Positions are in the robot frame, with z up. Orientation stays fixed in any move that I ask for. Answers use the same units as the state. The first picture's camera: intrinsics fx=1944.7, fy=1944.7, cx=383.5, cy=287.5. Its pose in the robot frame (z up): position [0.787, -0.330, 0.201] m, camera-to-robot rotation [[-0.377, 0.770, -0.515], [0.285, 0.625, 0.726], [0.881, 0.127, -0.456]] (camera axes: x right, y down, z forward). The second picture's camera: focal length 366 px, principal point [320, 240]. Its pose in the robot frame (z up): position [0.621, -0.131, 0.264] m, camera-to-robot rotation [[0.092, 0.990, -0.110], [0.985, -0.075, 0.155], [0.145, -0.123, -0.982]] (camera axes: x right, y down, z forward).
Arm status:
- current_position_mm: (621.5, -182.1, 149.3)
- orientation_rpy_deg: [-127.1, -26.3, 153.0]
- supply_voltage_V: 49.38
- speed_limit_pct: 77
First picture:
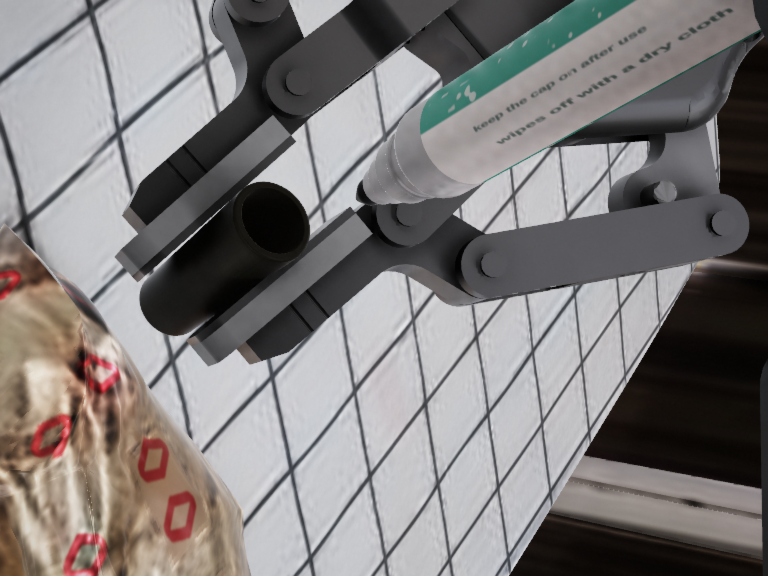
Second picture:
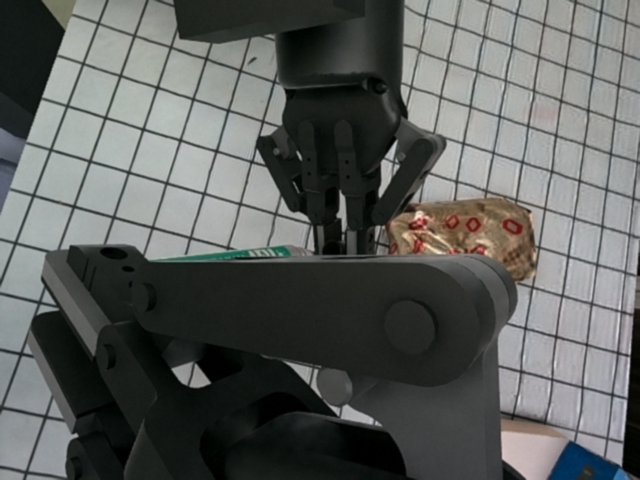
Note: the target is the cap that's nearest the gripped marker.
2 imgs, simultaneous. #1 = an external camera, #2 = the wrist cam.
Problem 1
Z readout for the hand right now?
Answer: 149.3

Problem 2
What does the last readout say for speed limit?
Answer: 77%
